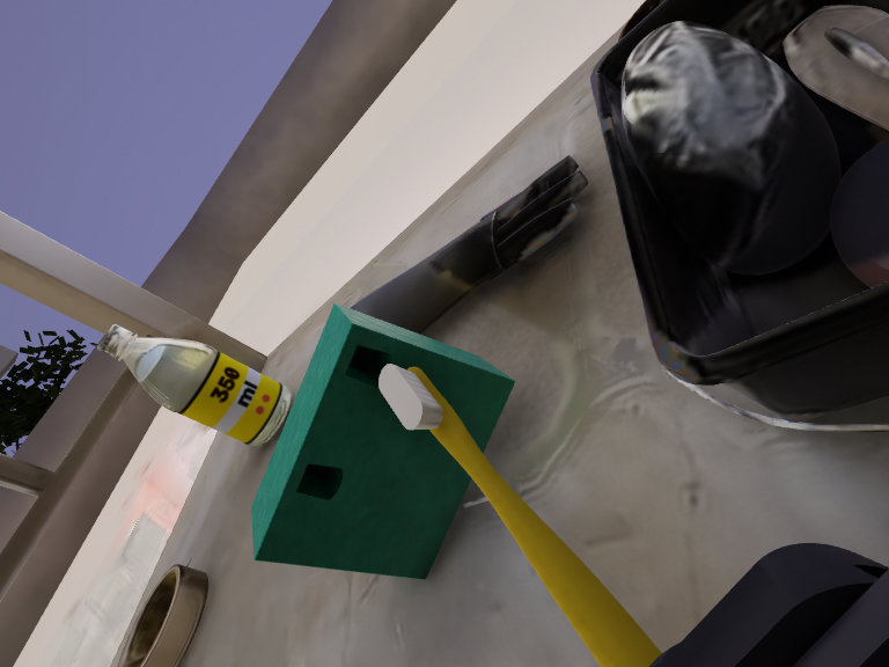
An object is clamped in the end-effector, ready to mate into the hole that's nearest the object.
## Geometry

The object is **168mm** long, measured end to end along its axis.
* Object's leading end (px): [396, 372]
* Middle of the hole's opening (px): [370, 366]
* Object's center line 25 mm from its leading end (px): [428, 415]
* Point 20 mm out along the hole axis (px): [383, 384]
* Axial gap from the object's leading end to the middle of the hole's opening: 17.4 mm
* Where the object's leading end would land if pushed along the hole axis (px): [383, 358]
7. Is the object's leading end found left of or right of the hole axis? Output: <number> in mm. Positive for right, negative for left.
5.3
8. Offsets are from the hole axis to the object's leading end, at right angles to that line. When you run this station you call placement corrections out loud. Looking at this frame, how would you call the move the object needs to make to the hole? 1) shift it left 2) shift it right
1
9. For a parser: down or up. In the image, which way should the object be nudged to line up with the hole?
down
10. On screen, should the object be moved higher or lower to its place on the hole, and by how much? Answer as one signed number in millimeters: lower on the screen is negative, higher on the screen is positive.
-2.6 mm
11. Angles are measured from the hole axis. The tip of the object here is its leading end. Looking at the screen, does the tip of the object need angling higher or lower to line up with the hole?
Lower
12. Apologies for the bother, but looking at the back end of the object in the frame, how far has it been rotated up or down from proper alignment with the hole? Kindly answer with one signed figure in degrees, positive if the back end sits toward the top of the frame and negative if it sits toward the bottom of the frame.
-16°
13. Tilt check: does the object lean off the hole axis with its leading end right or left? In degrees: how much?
8° left
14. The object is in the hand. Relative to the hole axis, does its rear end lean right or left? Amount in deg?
8° right
